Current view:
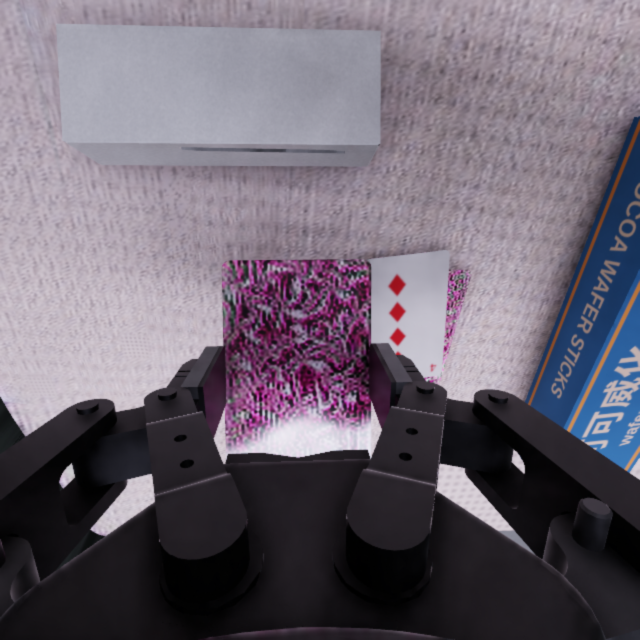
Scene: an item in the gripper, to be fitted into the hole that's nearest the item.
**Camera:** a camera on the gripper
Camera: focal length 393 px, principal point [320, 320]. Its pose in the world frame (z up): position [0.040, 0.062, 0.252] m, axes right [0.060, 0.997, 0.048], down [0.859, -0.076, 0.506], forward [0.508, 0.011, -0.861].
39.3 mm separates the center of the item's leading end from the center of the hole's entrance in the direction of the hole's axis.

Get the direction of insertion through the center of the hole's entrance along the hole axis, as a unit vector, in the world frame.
[-0.89, 0.07, -0.44]
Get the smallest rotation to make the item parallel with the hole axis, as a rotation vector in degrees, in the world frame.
[0, 0, 0]
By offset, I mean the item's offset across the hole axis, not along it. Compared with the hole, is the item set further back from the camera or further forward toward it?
Further back
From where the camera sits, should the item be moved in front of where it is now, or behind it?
in front
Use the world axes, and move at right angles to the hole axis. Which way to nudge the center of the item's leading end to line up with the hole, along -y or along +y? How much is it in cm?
1.14 cm -y
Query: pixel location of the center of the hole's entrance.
[264, 150]
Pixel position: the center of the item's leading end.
[297, 259]
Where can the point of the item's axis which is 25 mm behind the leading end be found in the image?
[298, 325]
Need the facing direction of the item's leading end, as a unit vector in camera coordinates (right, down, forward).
[-0.01, -1.00, -0.07]
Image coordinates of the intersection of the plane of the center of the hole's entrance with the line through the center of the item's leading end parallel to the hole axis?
[295, 153]
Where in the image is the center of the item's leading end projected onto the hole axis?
[266, 259]
